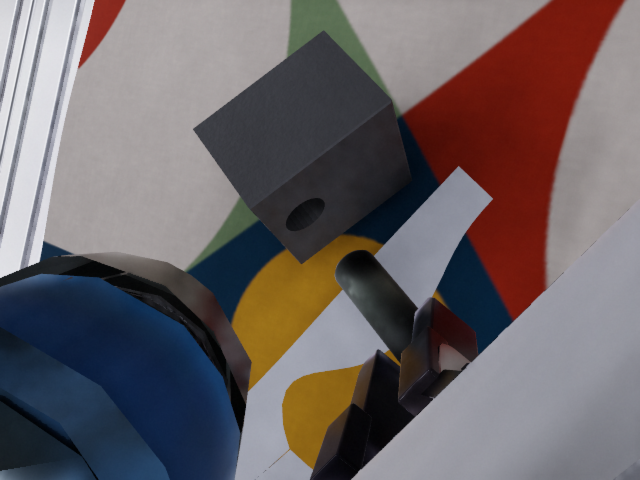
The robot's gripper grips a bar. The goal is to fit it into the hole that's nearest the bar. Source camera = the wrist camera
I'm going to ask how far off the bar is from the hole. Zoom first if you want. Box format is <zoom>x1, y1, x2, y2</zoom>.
<zoom>270, 140, 480, 350</zoom>
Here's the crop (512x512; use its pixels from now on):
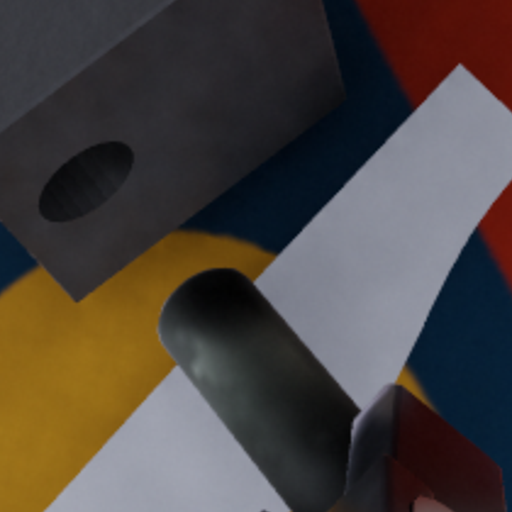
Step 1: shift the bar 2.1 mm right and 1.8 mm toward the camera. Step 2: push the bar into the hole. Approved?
No. That move goes the wrong way. Tilt the bar's rear end 5° away from the camera, pivoting on its leading end. Shift the bar 2.1 mm left and 1.8 mm toward the camera. Then slide it straight in.
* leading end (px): (188, 290)
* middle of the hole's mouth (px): (86, 182)
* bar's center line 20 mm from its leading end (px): (271, 393)
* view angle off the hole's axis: 61°
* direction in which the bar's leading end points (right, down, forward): [-0.53, -0.67, 0.52]
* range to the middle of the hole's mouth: 20.6 cm
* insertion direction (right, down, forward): [-0.55, -0.72, 0.43]
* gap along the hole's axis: 22.9 mm
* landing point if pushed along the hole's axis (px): (101, 178)
